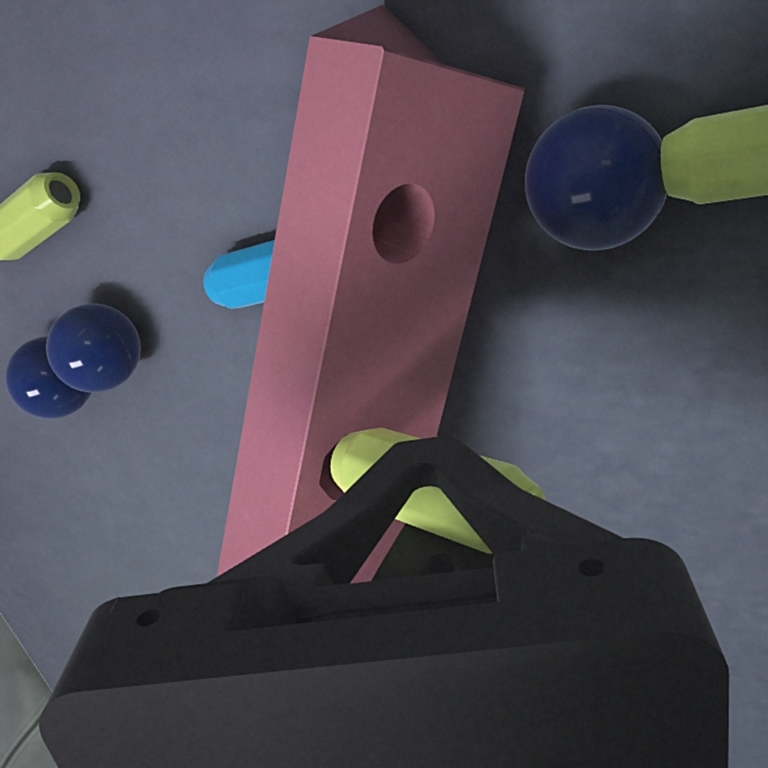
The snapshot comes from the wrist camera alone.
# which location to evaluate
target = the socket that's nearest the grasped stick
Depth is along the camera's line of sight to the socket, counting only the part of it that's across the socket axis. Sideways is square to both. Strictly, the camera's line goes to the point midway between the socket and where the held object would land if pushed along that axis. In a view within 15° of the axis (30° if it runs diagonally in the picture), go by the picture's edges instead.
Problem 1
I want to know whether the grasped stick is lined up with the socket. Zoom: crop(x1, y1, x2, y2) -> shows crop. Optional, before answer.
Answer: crop(230, 360, 420, 550)
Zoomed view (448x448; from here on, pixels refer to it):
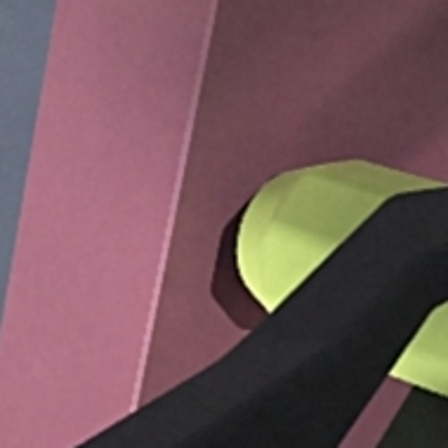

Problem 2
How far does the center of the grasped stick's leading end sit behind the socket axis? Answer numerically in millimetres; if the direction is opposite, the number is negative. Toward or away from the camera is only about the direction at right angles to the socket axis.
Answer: -7.8

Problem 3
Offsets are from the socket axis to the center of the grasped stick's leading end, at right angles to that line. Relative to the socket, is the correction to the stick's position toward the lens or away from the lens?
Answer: Away from the lens

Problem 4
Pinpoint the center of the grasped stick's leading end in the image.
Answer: [282, 234]

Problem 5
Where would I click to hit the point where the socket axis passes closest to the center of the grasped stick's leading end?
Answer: [315, 272]

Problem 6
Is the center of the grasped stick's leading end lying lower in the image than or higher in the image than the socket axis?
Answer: Higher

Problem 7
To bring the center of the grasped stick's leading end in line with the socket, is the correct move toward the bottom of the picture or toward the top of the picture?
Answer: Down

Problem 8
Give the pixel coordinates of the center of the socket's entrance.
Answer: [285, 249]

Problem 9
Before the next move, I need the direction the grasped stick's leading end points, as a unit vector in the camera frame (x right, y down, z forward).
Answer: [-0.75, -0.18, 0.64]

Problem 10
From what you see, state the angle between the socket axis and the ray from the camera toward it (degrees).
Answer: 48°

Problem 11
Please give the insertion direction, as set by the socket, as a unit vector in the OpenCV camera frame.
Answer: [-0.62, -0.37, 0.69]

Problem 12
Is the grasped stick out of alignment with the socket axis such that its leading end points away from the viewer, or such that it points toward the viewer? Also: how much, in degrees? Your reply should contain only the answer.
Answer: 0°

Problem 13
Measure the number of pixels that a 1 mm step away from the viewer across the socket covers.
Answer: 6.1
